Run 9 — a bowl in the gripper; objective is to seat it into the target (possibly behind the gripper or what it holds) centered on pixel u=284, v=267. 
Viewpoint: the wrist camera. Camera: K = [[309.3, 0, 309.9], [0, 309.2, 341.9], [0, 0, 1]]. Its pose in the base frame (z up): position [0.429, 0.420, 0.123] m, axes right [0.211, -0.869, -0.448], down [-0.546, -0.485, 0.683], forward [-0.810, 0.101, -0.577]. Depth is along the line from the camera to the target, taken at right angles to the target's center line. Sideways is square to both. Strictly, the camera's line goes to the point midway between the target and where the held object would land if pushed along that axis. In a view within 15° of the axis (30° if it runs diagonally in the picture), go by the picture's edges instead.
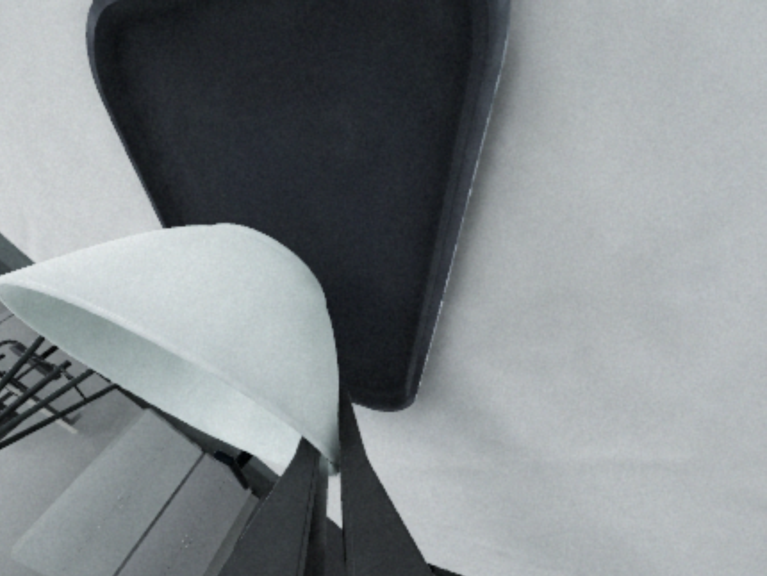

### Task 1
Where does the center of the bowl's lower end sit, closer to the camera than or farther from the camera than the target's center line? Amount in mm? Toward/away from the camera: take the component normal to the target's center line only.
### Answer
11.1 mm closer
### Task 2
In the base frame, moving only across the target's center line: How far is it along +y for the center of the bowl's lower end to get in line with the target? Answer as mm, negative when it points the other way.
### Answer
2.2
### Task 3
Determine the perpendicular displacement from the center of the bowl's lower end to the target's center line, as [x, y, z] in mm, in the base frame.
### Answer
[-11.2, 2.2, 0.0]
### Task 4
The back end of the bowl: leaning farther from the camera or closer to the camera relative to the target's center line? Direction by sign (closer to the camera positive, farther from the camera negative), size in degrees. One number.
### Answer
-6
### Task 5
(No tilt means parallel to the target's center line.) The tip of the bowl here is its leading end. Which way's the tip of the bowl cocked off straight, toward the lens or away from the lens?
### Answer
Toward
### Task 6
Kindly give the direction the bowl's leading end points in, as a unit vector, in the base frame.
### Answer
[0.16, 0.09, -0.98]
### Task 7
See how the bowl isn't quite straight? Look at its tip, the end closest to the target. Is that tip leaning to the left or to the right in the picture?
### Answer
Left
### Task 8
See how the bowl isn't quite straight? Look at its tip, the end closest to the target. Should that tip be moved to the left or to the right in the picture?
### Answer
Right
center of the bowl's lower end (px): (260,285)
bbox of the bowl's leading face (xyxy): [195, 222, 326, 330]
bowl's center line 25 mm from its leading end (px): (230,331)
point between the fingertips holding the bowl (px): (334,399)
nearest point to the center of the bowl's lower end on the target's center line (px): (254,300)
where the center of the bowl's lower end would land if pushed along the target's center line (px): (291,252)
